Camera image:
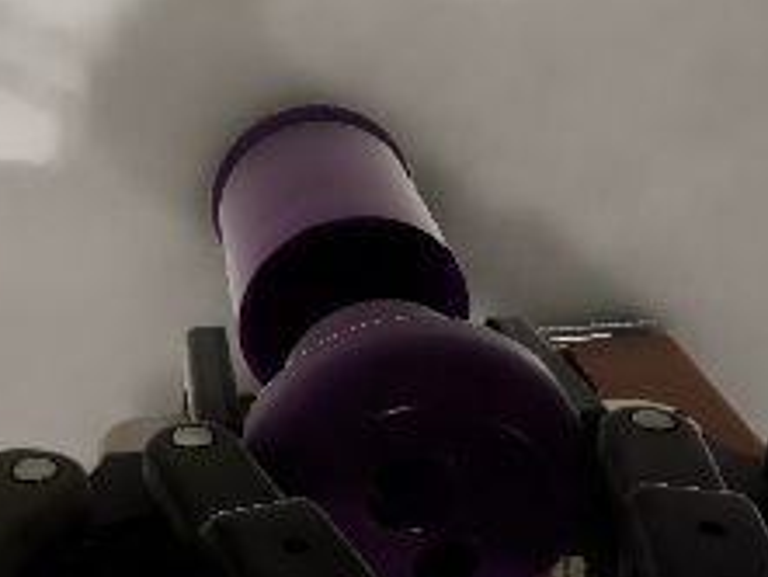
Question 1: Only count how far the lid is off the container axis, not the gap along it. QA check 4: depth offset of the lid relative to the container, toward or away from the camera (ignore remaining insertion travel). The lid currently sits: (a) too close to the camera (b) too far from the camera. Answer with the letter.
a
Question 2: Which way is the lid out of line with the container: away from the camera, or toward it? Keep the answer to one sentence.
It is out of line toward the camera.
